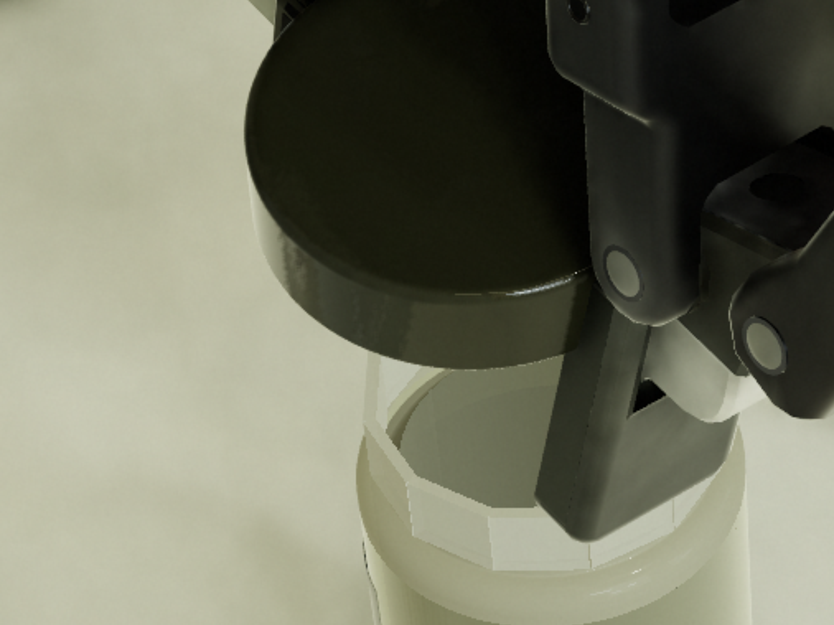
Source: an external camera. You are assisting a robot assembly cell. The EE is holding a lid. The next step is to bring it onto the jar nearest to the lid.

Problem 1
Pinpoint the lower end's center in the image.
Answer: (474, 191)
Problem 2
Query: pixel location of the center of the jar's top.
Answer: (541, 382)
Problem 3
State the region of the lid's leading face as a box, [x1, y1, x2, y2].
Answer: [251, 21, 698, 371]
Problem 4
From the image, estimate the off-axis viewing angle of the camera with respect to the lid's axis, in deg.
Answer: 39 degrees
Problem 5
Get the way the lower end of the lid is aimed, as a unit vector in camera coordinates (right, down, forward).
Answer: [0.01, 0.58, 0.81]
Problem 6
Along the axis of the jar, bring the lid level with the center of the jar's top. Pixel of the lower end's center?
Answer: (497, 409)
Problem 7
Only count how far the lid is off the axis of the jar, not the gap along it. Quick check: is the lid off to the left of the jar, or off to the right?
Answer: It's off to the left.
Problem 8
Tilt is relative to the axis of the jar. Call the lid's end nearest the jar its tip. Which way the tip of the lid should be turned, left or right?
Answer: It should be turned to the right.
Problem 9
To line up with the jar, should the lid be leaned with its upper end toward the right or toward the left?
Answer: Its upper end should be leaned toward the left.
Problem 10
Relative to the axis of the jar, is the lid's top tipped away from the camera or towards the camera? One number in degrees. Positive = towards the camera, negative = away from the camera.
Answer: 7
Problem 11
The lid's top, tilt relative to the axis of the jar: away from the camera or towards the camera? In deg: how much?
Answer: towards, 7 degrees
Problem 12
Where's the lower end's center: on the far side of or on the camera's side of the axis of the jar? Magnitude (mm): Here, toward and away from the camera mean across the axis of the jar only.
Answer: camera's side, 3 mm
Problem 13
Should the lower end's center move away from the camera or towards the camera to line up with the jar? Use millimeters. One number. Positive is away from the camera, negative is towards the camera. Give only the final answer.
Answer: 3
